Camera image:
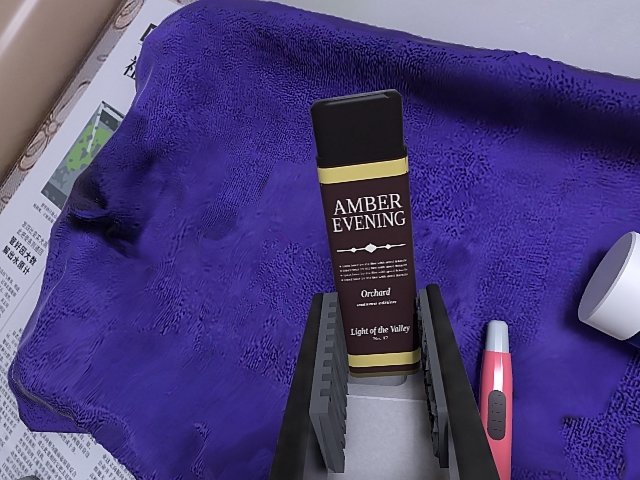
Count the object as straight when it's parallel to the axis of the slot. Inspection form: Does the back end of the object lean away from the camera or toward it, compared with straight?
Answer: The back end leans 5° toward the camera.
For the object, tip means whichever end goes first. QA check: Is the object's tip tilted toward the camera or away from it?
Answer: The tip is tilted 5° away from the camera.
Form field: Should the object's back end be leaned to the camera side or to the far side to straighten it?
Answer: The back end should be leaned 5° to the far side.
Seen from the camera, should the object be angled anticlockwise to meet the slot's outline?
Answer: No
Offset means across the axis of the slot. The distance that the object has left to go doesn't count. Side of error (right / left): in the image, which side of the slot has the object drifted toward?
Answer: Right
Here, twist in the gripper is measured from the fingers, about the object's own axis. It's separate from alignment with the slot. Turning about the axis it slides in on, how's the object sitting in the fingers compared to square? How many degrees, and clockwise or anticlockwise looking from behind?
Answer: 2 degrees anticlockwise
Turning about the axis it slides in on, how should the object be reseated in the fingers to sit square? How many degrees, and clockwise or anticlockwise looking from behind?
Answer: 2 degrees clockwise
